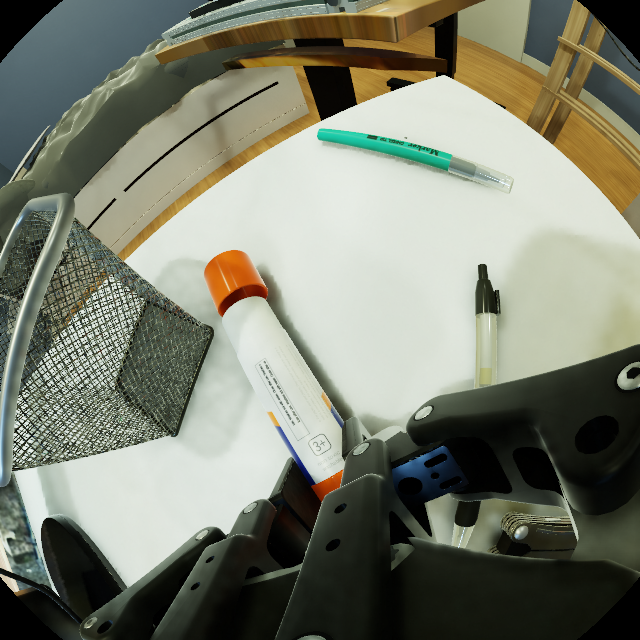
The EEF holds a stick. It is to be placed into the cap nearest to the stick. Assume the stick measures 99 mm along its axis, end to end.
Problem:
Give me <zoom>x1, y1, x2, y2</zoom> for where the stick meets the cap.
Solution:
<zoom>120, 280, 360, 520</zoom>
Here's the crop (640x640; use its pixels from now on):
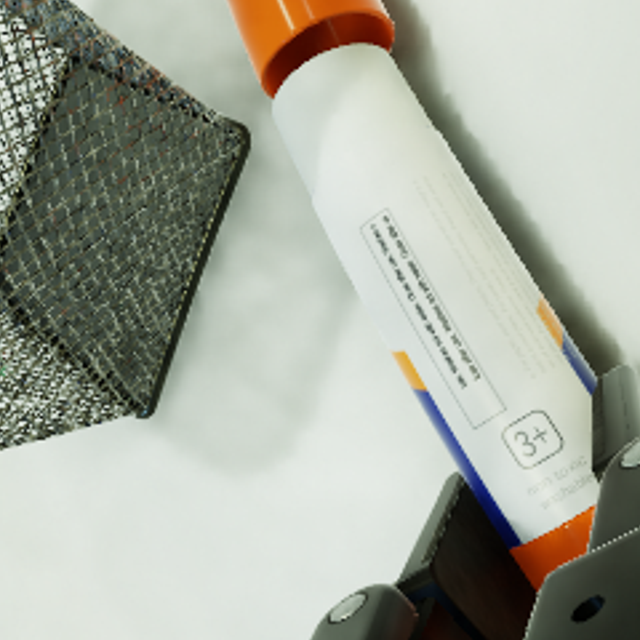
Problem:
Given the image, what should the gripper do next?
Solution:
Tilt the stick's tail end 3° to the far side, pivoting on its leading end. Shift the stick 1.8 mm right and 2.3 mm to the near side. Then push it straight in.
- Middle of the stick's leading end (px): (333, 91)
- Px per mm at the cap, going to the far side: 2.8
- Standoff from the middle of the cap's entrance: 5.0 mm
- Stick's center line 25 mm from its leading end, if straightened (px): (391, 204)
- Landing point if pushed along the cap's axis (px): (323, 70)
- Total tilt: 4°
